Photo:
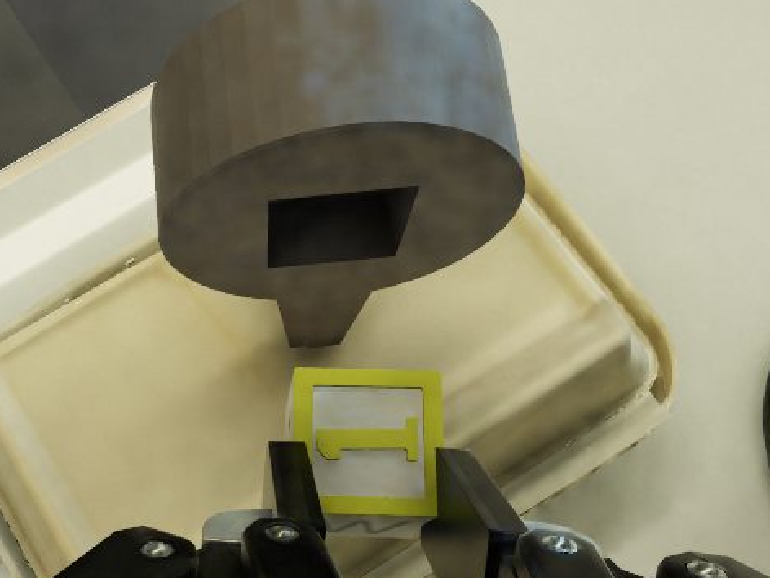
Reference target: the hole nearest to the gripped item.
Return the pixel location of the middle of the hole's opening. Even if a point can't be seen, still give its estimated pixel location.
(336, 230)

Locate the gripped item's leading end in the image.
(356, 392)

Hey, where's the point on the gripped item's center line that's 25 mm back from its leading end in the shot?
(357, 507)

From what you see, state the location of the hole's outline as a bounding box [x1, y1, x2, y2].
[267, 185, 420, 268]

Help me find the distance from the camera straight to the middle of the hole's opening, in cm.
20.3 cm

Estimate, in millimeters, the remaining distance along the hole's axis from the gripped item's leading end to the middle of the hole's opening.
38.9 mm

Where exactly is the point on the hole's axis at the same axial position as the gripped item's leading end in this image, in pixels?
(356, 394)

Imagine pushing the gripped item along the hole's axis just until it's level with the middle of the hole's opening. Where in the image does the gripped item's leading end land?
(337, 227)

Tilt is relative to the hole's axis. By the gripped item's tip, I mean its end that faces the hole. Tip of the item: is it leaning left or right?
Right.

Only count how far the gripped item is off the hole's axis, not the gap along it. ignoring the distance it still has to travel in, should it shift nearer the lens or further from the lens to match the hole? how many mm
further from the lens, 1.5 mm

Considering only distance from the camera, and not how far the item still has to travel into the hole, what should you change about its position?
Move it farther from the camera

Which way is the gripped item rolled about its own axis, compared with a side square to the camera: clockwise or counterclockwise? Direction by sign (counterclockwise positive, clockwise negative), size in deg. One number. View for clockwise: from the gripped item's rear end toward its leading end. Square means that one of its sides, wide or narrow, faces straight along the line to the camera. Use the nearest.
-8

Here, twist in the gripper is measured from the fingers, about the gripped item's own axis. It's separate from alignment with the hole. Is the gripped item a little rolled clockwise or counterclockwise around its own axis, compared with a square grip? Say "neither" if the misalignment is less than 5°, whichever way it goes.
neither
